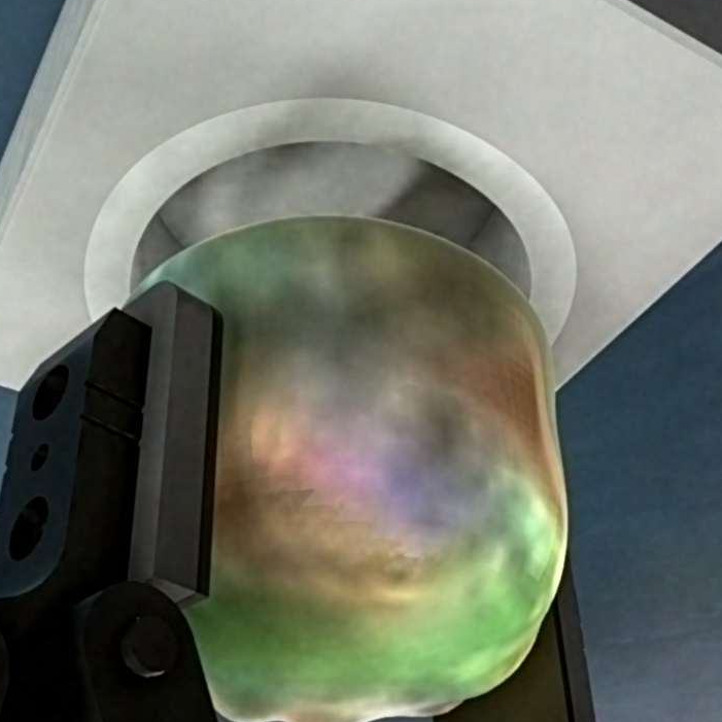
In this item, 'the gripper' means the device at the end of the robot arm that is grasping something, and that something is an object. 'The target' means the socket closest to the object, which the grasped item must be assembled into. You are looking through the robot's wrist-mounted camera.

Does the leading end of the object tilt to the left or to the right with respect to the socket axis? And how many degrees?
0.1° left
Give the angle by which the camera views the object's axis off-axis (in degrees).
52.3
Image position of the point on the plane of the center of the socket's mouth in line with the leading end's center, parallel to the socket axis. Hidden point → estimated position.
(324, 272)
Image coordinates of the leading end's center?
(326, 358)
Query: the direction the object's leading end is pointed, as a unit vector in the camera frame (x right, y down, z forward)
[-0.02, -0.82, 0.57]
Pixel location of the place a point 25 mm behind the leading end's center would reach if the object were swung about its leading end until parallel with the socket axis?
(329, 502)
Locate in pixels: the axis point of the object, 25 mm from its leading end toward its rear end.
(330, 510)
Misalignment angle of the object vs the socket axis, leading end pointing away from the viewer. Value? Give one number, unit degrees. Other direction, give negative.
-4.2
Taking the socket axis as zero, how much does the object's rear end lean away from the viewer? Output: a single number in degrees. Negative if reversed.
4.2
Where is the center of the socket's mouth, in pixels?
(330, 302)
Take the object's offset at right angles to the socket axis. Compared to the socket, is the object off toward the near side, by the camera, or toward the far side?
Toward the near side, 6.4 mm.
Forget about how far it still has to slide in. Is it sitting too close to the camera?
Yes
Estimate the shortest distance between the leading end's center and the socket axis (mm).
6.4
